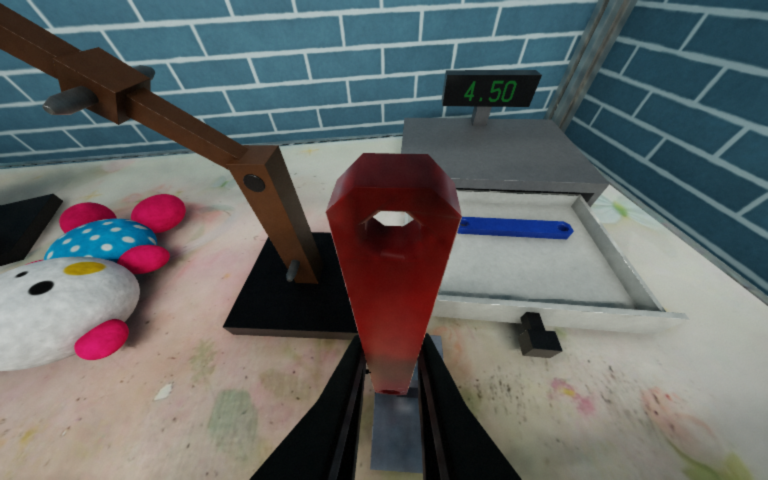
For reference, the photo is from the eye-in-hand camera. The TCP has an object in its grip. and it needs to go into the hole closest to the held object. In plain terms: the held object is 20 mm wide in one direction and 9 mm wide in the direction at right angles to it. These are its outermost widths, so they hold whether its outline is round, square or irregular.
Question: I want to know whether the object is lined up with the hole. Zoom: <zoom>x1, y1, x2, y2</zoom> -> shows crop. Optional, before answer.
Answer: <zoom>320, 340, 450, 470</zoom>
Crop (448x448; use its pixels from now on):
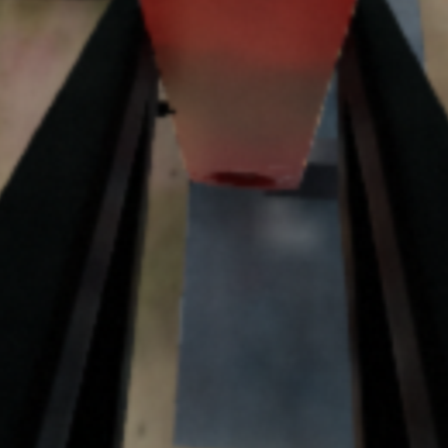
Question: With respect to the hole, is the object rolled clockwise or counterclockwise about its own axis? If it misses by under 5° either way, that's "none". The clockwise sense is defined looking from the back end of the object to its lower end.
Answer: none
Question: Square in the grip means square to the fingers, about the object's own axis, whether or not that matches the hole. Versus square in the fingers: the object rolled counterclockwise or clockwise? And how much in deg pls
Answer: clockwise, 1°
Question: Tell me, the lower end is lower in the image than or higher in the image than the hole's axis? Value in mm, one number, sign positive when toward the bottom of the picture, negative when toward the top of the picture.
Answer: -1.0
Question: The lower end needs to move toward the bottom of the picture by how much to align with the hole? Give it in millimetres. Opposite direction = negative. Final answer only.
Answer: 1.0
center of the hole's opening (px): (319, 167)
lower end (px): (243, 160)
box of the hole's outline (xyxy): [263, 135, 376, 202]
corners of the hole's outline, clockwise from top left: (264, 135), (373, 140), (376, 202), (263, 195)
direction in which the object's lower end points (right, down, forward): [0.02, 0.67, 0.75]
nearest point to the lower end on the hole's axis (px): (319, 166)
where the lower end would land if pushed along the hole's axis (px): (243, 162)
